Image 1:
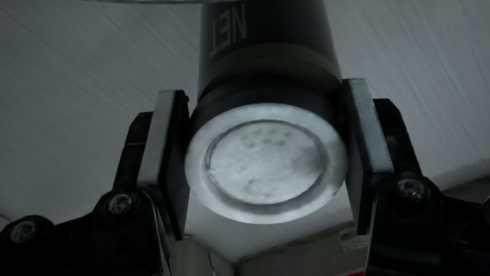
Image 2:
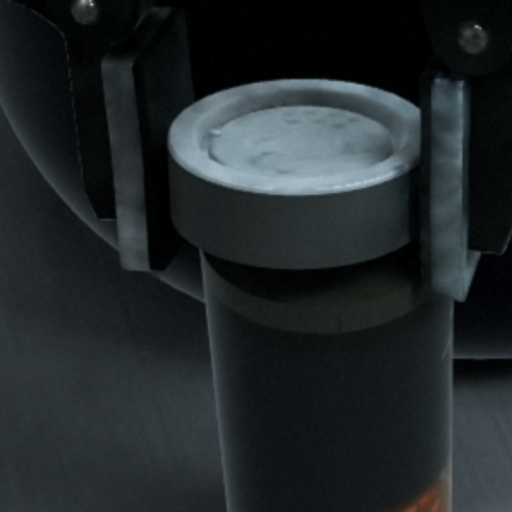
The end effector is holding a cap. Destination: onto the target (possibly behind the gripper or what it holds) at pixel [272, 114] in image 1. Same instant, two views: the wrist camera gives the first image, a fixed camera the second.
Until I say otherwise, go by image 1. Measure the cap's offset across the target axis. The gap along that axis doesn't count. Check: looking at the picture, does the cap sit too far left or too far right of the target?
Too far left
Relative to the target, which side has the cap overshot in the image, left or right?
Left
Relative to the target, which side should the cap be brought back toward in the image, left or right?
Right
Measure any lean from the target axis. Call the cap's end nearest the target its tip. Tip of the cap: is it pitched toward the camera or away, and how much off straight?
Away, 10.4°
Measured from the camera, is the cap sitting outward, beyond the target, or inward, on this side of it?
Outward
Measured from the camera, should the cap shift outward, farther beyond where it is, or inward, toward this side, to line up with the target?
Inward
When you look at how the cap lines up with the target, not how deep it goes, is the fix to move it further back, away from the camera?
No
